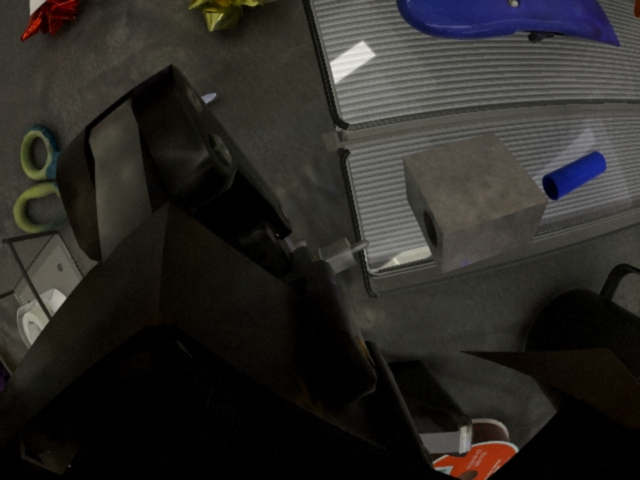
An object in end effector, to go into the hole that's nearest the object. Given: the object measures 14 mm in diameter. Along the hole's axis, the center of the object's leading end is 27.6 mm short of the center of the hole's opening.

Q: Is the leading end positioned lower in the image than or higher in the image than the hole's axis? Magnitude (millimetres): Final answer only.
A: higher, 2 mm
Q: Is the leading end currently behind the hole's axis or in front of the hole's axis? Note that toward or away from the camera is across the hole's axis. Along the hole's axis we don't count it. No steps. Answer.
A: in front
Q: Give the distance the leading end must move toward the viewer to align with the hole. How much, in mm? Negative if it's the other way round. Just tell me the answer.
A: -3
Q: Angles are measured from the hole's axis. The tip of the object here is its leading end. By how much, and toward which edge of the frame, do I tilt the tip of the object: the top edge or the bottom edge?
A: 9° toward the bottom edge
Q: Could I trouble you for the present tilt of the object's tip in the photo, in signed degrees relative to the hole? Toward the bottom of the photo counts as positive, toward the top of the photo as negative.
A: -9°
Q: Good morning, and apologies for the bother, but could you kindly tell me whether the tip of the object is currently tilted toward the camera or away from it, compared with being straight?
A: Toward
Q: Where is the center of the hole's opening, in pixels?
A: (430, 228)
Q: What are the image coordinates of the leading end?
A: (368, 241)
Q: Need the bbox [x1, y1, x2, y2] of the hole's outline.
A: [423, 210, 437, 247]
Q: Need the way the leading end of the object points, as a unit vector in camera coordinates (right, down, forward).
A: [0.88, -0.44, -0.18]
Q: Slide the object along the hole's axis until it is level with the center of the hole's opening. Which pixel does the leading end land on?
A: (430, 222)
